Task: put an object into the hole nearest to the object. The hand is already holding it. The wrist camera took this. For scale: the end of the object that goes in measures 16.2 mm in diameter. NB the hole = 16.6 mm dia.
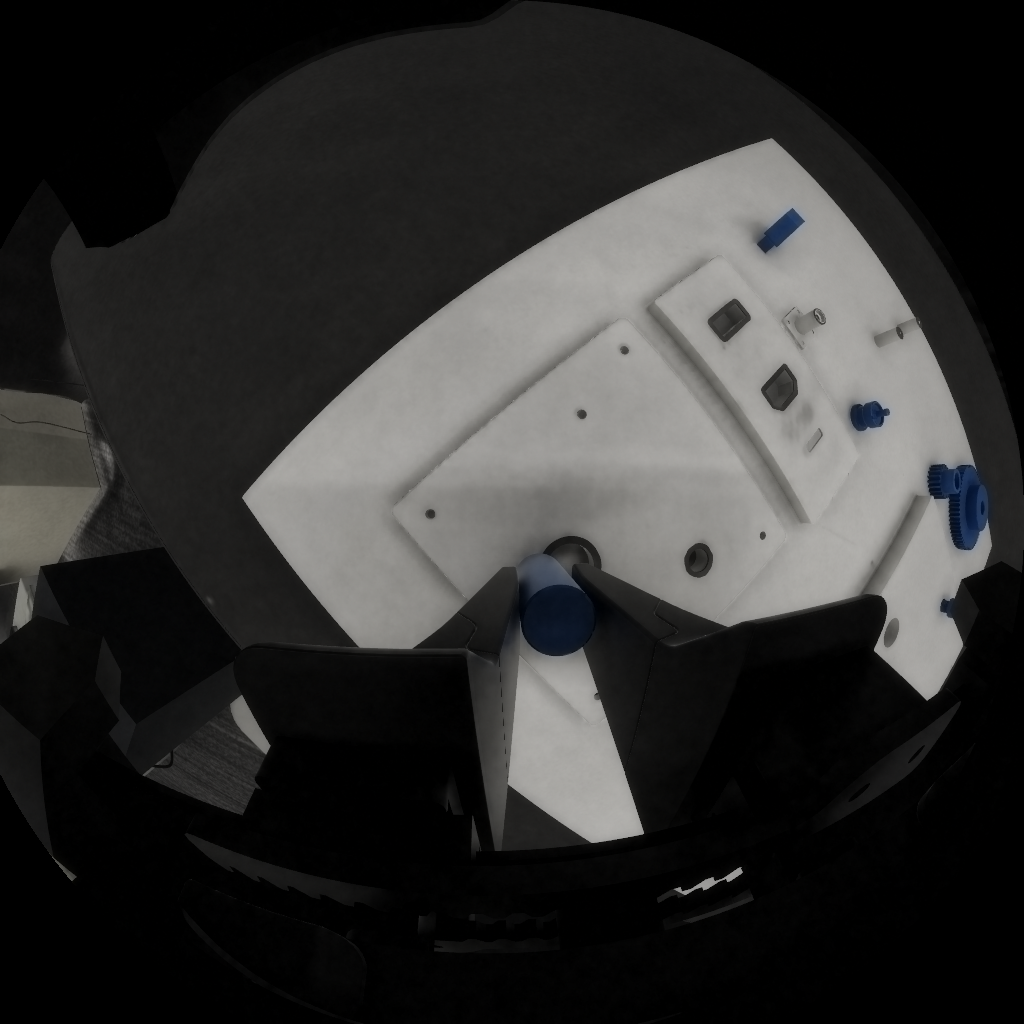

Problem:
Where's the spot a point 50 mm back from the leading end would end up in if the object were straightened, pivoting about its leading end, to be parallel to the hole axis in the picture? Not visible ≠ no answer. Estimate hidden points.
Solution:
(566, 621)

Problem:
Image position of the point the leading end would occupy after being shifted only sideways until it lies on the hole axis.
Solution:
(571, 568)

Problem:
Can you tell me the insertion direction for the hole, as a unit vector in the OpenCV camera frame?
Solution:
[-0.05, -0.03, 1.00]

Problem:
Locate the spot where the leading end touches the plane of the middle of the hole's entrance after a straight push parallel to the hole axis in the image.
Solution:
(538, 576)

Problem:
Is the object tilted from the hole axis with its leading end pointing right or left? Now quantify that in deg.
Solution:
right, 1°

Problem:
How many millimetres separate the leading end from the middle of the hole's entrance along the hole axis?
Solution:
Can't tell exactly when looking along the axis: roughly 0 to 6 mm. A look from the side would settle it.

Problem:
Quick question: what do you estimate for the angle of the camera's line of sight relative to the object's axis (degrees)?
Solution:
12°

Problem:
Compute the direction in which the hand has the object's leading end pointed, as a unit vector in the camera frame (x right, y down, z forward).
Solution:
[-0.03, -0.03, 1.00]

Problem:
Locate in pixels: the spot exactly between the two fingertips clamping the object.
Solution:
(539, 583)

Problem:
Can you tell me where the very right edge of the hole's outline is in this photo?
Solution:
(594, 567)

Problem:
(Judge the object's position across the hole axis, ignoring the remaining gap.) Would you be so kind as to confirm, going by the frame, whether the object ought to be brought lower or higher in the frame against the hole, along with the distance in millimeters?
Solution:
Higher, 2.6 mm

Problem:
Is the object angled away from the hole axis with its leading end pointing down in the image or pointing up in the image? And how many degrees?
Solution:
0°

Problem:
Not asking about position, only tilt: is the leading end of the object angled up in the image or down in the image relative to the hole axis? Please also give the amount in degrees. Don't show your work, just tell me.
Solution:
0°

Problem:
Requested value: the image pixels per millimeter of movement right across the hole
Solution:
2.9

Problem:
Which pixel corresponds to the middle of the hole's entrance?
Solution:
(570, 567)
